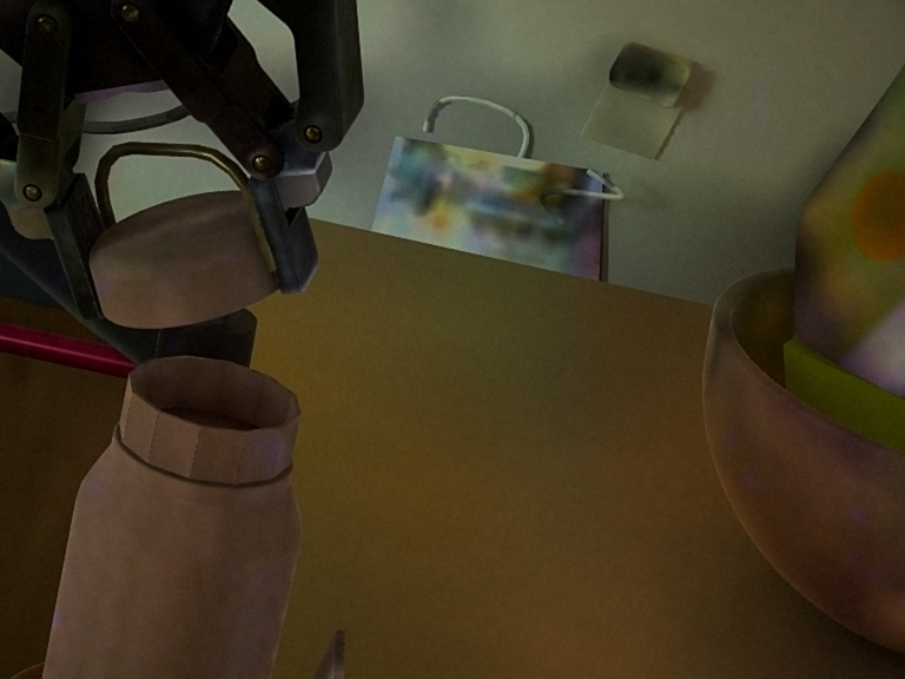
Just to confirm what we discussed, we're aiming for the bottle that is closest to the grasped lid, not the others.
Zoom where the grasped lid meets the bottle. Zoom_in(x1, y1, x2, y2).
zoom_in(0, 80, 450, 530)
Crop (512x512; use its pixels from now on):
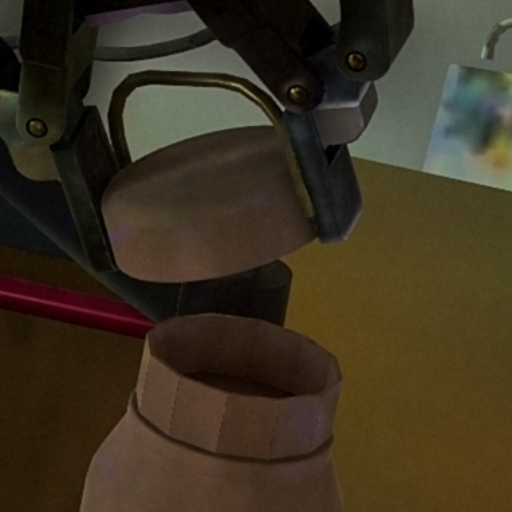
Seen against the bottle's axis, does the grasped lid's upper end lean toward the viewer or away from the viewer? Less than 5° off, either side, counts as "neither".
neither
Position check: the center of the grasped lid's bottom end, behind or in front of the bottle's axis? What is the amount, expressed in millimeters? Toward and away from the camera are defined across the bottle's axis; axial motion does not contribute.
3.3 mm in front
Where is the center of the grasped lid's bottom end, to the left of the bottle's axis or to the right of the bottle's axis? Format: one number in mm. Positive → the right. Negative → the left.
-10.7
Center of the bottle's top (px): (244,355)
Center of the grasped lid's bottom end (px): (227,234)
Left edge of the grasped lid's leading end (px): (117,256)
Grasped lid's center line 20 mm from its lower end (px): (209,164)
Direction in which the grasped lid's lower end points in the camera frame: [0.21, 0.90, 0.38]
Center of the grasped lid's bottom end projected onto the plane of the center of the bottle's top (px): (204,352)
